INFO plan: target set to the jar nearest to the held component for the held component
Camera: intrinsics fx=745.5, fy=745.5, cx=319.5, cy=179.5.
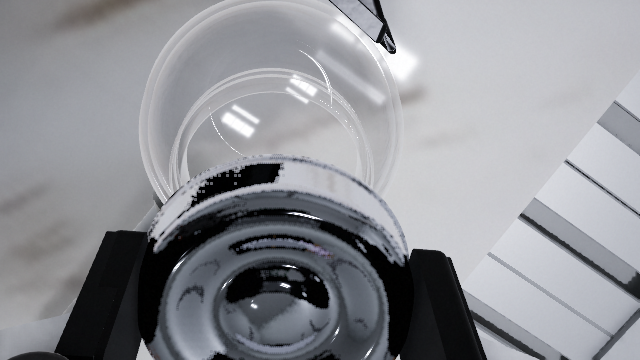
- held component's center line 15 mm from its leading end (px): (276,320)
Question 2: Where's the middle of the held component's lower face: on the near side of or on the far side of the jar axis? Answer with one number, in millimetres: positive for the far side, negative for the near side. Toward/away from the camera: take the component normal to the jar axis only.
7.8
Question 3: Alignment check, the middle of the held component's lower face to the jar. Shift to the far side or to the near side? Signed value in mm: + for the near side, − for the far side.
7.8
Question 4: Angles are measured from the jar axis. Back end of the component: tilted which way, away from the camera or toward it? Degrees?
Away from the camera, 7°
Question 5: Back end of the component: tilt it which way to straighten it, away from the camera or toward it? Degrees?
Toward the camera, 7°
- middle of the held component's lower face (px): (276,273)
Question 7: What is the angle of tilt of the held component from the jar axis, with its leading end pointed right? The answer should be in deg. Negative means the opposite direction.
0
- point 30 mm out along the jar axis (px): (271,233)
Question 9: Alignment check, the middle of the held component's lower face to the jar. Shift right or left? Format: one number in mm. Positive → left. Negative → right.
1.0
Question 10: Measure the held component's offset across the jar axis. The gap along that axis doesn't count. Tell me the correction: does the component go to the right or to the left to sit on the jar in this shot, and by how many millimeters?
To the left, 1.0 millimeters
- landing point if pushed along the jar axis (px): (276,213)
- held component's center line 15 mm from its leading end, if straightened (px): (276,311)
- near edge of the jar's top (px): (272,81)
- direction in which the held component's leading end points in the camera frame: [-0.05, -0.45, 0.89]
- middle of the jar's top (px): (272,182)
